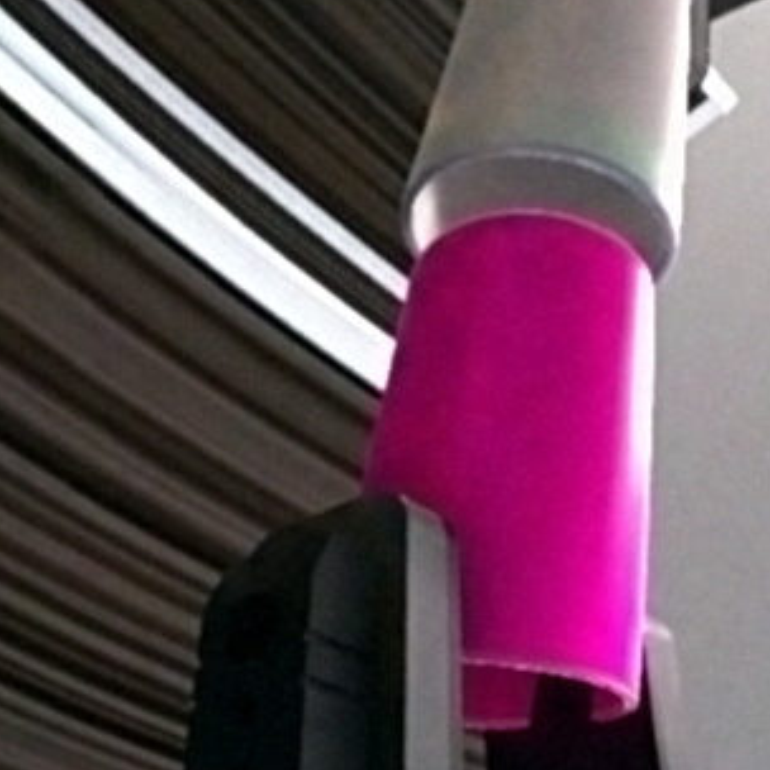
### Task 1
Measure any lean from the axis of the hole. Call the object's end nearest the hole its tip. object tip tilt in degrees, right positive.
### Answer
-4

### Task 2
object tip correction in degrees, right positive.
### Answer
4

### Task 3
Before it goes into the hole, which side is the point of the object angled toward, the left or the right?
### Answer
It's angled toward the left.

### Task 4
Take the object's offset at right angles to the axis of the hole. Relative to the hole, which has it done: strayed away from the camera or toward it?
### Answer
toward

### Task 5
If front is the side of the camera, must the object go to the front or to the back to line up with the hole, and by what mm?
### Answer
To the back, 1.6 mm.
